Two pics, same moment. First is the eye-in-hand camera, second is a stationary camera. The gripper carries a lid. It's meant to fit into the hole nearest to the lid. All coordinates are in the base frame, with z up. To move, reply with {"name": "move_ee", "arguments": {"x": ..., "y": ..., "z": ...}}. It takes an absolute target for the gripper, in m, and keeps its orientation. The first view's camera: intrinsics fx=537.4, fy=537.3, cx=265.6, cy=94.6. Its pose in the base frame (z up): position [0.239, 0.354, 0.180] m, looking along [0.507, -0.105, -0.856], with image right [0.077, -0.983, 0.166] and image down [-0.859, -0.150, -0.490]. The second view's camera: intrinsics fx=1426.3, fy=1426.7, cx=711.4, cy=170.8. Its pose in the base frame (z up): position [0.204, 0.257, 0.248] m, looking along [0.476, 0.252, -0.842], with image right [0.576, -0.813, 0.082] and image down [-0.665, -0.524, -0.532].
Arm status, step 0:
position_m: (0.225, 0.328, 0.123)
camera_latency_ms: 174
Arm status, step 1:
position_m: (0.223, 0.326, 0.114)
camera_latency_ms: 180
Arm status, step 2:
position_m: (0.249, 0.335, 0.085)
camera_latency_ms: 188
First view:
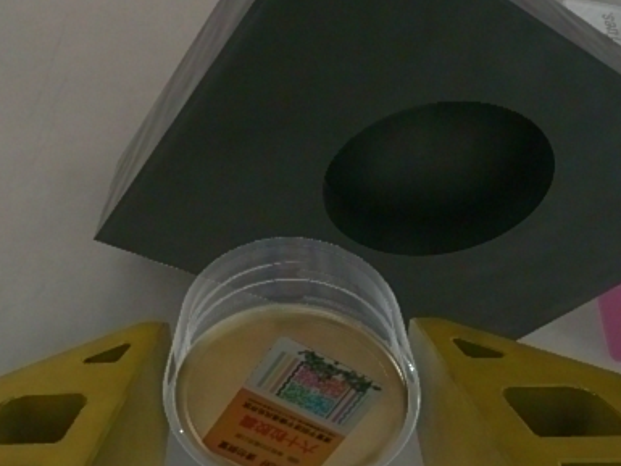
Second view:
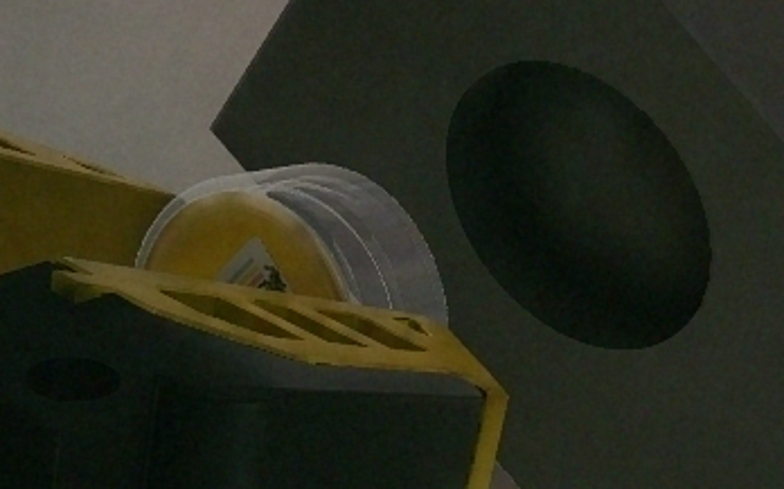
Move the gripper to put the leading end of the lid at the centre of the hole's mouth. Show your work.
Now at (0.249, 0.335, 0.085)
Move by (0.024, -0.021, 0.017)
x: 0.249 + 0.024 = 0.273
y: 0.335 - 0.021 = 0.314
z: 0.085 + 0.017 = 0.102
So: {"name": "move_ee", "arguments": {"x": 0.273, "y": 0.314, "z": 0.102}}

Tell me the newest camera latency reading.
188 ms

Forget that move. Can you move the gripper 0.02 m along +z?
{"name": "move_ee", "arguments": {"x": 0.249, "y": 0.335, "z": 0.105}}
